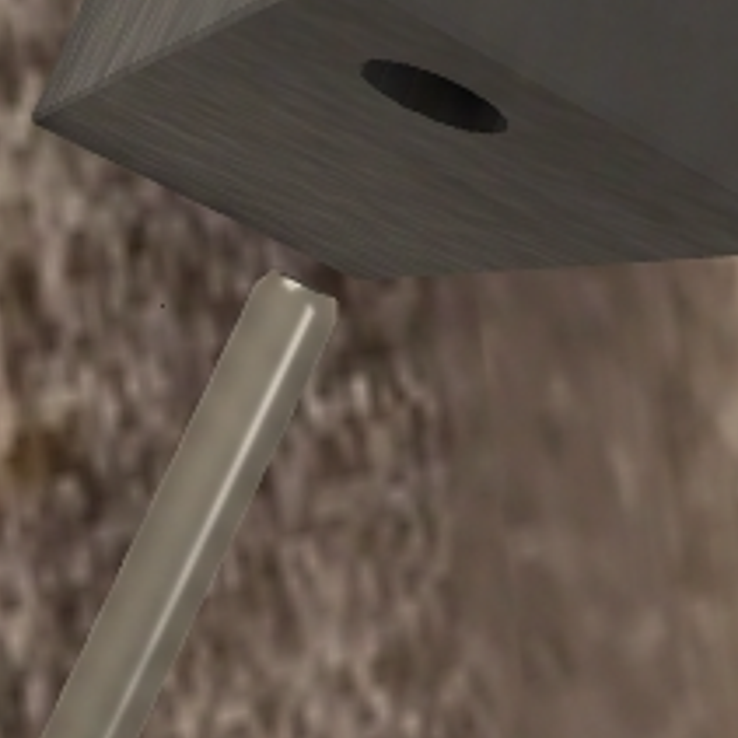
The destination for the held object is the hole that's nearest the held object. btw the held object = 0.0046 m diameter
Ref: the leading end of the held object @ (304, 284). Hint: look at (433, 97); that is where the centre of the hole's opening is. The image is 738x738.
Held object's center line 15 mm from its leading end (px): (180, 545)
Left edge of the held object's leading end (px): (264, 265)
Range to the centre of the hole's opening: 9.6 cm
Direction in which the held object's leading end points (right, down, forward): [0.43, -0.90, -0.05]
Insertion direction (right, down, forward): [0.37, -0.91, 0.17]
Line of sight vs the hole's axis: 74 deg
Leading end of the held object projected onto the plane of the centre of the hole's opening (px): (384, 92)
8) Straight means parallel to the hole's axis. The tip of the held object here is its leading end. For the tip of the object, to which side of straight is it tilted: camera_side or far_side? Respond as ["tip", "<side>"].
["tip", "camera_side"]
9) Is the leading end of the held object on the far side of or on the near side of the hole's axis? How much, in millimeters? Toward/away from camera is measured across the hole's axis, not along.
Far side, 2.8 mm
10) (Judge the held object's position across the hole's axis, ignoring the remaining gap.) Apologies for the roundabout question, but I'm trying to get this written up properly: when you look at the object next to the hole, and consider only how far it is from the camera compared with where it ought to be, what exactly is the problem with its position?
It's too far from the camera
